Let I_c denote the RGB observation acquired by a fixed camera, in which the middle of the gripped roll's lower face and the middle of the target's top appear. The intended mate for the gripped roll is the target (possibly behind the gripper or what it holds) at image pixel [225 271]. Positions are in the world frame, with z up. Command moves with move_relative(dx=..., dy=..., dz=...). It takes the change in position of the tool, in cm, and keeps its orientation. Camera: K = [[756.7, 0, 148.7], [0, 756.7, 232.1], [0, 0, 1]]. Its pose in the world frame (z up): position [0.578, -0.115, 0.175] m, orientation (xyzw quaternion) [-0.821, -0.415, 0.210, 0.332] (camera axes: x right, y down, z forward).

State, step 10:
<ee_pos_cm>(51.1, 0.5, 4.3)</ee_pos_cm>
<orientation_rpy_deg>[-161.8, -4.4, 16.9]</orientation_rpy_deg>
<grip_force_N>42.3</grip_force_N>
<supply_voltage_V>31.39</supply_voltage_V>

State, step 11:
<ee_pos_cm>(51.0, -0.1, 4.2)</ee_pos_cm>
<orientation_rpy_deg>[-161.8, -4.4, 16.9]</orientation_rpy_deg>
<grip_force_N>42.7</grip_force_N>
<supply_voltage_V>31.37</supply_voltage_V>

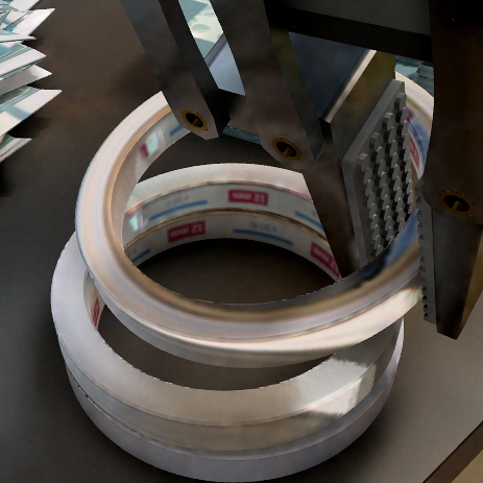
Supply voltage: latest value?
31.37 V

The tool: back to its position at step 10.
move_relative(dx=0.1, dy=0.6, dz=0.1)

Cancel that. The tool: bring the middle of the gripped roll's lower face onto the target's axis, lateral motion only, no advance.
move_relative(dx=-0.2, dy=-1.1, dz=0.0)

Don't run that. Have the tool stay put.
move_relative(dx=0.0, dy=0.0, dz=0.0)
